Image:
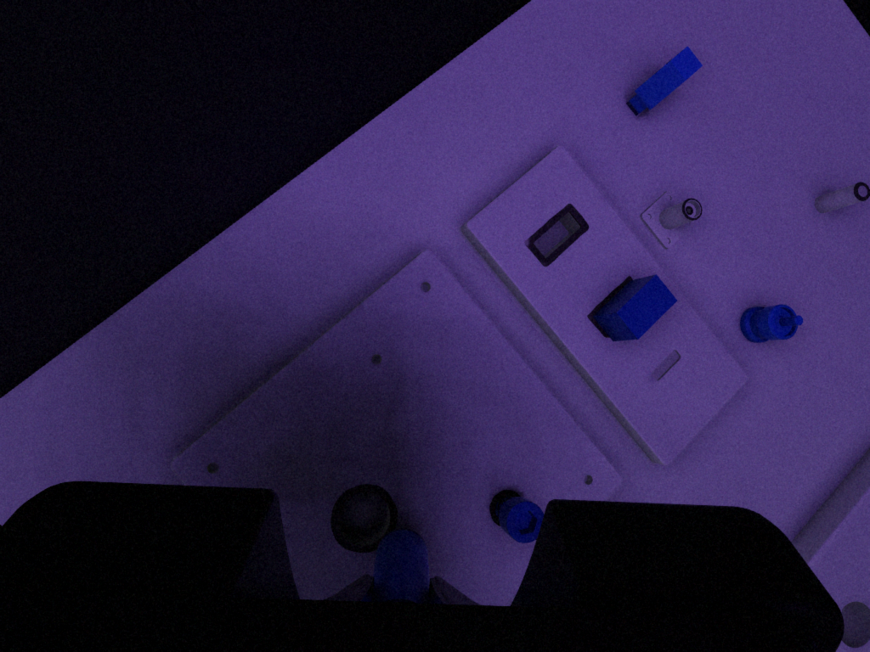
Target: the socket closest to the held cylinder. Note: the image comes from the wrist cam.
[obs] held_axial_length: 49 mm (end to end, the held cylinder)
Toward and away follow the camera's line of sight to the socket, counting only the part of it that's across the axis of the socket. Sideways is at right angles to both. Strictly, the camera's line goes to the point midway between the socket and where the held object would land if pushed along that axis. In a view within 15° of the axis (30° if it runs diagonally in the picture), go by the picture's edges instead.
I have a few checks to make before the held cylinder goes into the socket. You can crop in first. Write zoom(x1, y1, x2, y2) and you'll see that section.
zoom(290, 430, 500, 640)
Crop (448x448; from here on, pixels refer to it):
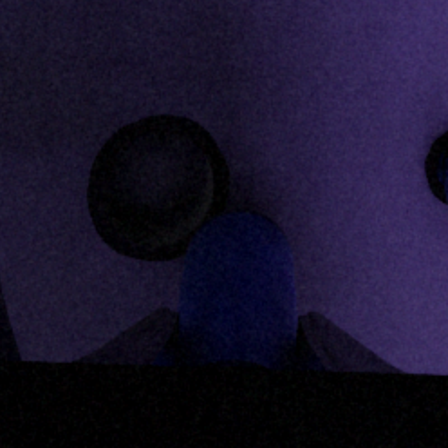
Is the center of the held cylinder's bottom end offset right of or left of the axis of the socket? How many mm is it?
right, 6.6 mm
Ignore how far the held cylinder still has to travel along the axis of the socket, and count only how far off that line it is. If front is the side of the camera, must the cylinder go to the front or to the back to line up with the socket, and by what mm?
To the front, 13.0 mm.
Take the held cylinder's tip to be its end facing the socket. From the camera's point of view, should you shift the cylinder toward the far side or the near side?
The near side
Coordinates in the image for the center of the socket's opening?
(159, 189)
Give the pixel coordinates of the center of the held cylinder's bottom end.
(239, 261)
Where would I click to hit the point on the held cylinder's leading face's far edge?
(260, 311)
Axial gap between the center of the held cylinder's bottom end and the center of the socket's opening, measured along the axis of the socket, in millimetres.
Can't tell exactly when looking along the axis: roughly 0 to 19 mm. A side view would settle it.
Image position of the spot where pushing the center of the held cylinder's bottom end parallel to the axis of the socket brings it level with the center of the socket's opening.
(231, 246)
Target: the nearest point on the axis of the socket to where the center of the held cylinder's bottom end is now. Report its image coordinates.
(163, 202)
